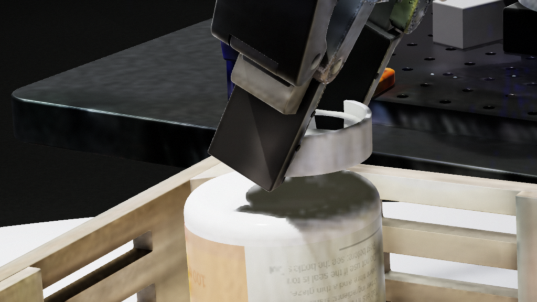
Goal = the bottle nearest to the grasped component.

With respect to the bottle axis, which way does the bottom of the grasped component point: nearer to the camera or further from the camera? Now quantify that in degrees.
0°
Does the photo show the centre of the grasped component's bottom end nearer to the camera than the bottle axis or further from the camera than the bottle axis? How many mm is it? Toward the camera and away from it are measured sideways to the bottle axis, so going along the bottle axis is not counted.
nearer, 2.1 mm
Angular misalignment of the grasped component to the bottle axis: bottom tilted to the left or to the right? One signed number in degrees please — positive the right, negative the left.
0
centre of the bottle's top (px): (280, 189)
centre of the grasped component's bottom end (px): (301, 155)
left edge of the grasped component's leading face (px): (230, 160)
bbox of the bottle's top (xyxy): [188, 161, 373, 219]
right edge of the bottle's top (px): (373, 183)
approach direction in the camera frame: [0.06, 0.95, 0.29]
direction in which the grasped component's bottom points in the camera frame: [0.07, 0.95, 0.29]
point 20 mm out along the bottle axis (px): (276, 121)
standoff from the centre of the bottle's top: 10.3 mm
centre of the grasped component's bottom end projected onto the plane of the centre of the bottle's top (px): (303, 190)
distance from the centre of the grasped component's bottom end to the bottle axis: 6.7 mm
